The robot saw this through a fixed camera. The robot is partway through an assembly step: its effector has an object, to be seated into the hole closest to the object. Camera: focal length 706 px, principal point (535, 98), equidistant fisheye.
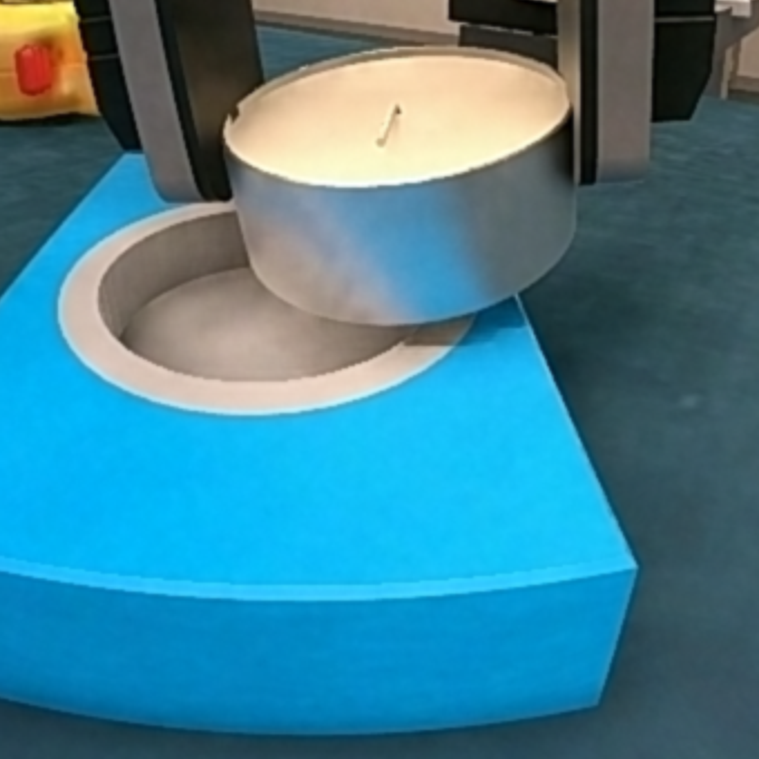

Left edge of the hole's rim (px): (103, 274)
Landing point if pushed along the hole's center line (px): (410, 263)
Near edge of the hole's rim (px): (254, 382)
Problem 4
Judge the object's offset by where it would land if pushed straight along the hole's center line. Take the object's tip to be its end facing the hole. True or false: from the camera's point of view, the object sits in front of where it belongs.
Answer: False
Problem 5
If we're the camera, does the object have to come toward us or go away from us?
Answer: toward us
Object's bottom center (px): (410, 221)
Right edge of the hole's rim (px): (439, 271)
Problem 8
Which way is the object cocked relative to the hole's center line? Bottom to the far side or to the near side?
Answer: Far side
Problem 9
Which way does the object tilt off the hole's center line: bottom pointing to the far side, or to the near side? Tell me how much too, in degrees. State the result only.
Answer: 5.7 degrees to the far side
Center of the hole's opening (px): (267, 276)
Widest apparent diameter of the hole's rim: 344 px
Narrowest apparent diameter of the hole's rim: 173 px
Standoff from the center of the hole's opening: 5.5 mm
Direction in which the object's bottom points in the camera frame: [0.03, 0.93, 0.37]
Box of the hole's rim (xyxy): [98, 207, 441, 381]
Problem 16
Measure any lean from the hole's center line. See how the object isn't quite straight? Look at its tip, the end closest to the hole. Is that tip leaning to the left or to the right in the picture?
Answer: Right
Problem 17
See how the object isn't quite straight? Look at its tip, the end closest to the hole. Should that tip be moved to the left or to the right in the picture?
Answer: Left
